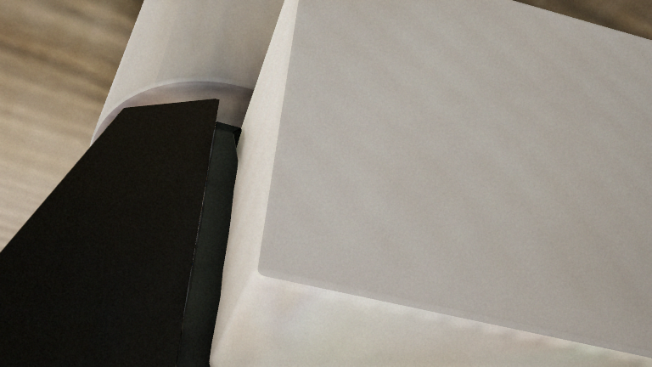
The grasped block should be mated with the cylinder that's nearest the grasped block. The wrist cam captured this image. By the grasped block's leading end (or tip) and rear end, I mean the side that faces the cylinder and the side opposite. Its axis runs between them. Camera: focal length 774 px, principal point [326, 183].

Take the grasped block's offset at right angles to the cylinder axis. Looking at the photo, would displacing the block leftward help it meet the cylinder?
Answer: Yes
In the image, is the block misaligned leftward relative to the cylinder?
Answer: No
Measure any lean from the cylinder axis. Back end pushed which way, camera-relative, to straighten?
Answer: Toward the camera.
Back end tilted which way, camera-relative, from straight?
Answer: Away from the camera.
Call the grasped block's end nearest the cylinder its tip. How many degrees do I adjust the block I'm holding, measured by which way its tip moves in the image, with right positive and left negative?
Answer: -2°
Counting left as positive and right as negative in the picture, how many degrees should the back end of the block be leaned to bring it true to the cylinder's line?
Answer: -2°
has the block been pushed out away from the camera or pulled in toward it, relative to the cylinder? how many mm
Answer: pulled in toward the camera, 4.0 mm
